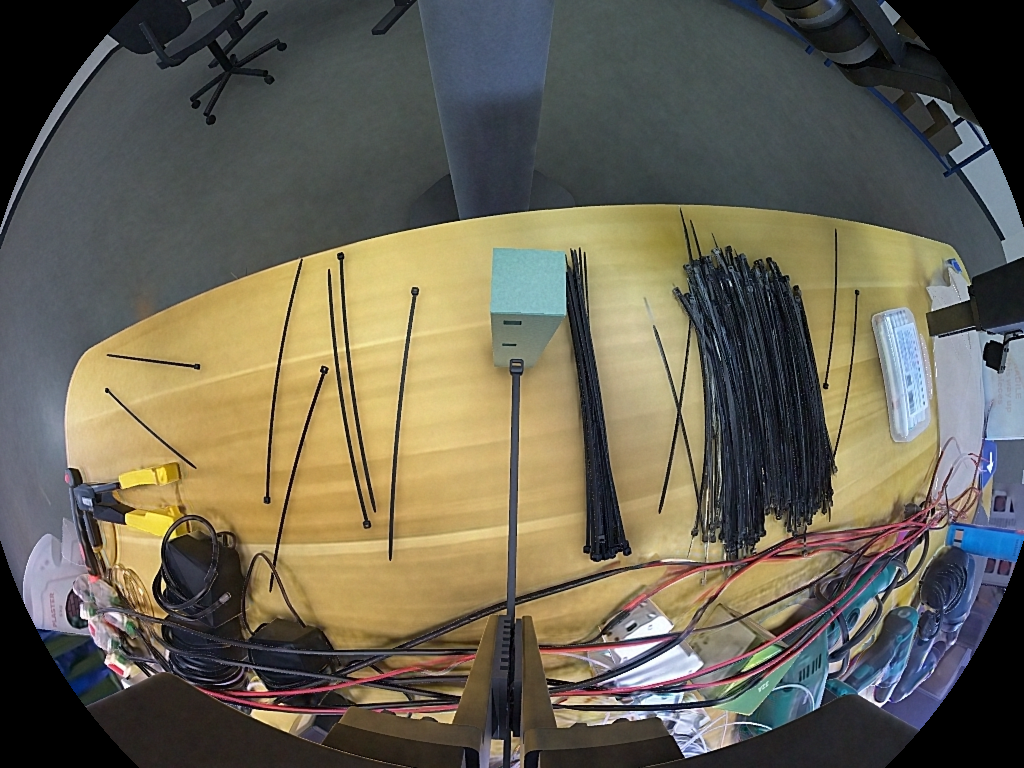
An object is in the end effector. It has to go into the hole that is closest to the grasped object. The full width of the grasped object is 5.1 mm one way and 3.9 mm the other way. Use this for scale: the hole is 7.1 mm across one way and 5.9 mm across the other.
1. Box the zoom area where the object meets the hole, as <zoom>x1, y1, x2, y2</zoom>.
<zoom>430, 280, 590, 440</zoom>
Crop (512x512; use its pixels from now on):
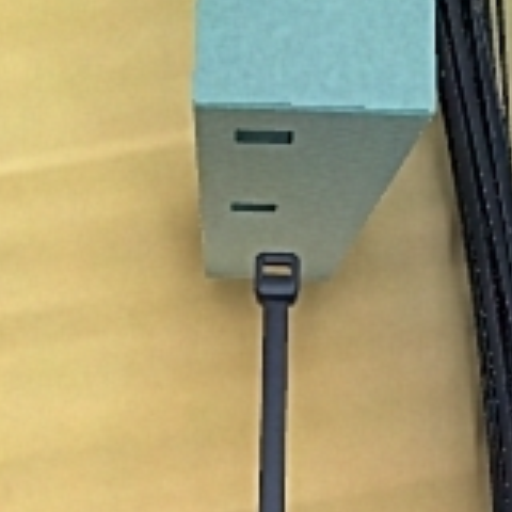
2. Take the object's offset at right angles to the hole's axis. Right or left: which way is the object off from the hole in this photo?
It's off to the right.
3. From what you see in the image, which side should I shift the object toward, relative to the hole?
The left
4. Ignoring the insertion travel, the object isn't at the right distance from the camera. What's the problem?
It's too close to the camera.
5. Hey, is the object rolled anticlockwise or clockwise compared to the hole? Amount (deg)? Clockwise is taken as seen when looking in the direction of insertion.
Can't tell exactly from this view: somewhere between 29° clockwise and 5° anticlockwise. I'd look again from closer, or from another side.
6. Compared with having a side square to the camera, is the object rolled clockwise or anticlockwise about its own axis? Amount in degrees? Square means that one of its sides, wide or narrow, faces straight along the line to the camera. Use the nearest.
Hard to tell from this view: somewhere between 25° clockwise and 9° anticlockwise. A closer look or another angle would help.
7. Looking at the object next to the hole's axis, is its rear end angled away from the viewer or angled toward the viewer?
toward
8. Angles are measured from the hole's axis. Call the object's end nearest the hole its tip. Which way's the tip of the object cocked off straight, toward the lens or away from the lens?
Away
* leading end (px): (276, 257)
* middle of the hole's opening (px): (263, 137)
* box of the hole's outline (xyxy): [234, 129, 294, 144]
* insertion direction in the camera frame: [0.03, -0.99, 0.11]
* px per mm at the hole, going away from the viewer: 2.2
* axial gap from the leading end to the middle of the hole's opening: 15.3 mm
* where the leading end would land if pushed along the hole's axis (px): (280, 129)
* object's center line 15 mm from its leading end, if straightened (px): (273, 387)
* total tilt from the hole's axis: 12°
